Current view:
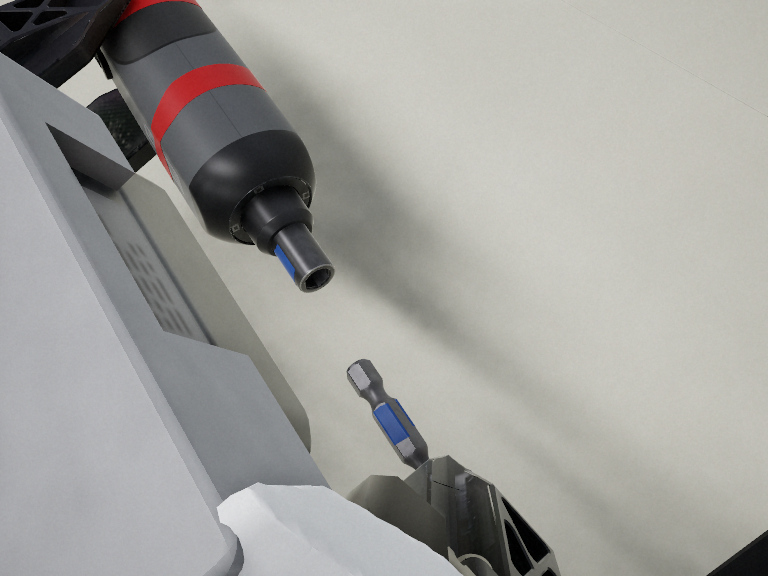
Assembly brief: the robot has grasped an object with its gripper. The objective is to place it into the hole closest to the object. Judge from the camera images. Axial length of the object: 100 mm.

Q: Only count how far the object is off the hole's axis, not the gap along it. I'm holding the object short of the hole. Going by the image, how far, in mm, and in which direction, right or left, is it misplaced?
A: 4.1 mm, left

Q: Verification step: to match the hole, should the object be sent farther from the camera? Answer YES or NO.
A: NO
